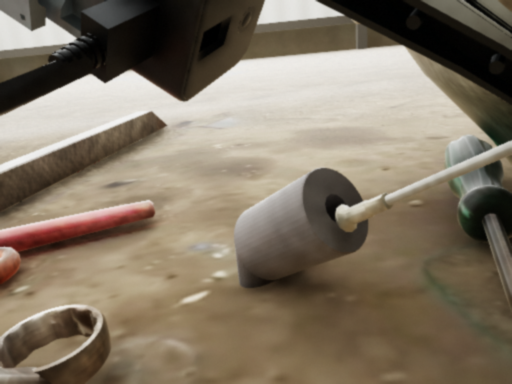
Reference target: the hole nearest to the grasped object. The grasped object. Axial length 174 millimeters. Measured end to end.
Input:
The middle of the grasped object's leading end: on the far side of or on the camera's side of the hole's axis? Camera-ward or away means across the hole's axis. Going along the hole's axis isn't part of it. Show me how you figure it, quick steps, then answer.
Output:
Leading end at [342, 220], hole at [337, 208]
Gap along the axis ≈ 1.7 mm
Pushed straight in, it lands at [338, 221]
Its miss has a component of 4.5 px towards the camera
Scale that way ≈ 1.96 px/mm
Offset = 4.5 / 1.96 = 2.3 mm
Answer: Camera's side

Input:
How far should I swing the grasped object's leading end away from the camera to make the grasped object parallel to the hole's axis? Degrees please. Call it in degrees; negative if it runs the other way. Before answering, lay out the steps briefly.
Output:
If it were straight, the grasped object would be seen about 50° from end-on
It's seen about 51° from end-on
Its rear end leans 51 - 50 = 1° away from the camera, so its leading end points towards the camera
Answer: 1

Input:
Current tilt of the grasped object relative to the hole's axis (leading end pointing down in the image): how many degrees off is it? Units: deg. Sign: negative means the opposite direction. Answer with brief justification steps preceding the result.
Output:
Leading end at [342, 220]
50 mm back along its center line: [494, 154]
If it were straight, that would be at [492, 154]
The difference has a component of 1.5 px down in the image
At about 4.26 px/mm, that's 1.5 / 4.26 = 0.4 mm
Its rear end leans asin(0.4 / 50) = 0° that way
Answer: 0
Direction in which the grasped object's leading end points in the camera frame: [-0.58, 0.36, 0.73]
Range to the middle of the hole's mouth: 14.4 cm
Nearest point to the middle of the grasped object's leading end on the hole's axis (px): [340, 207]
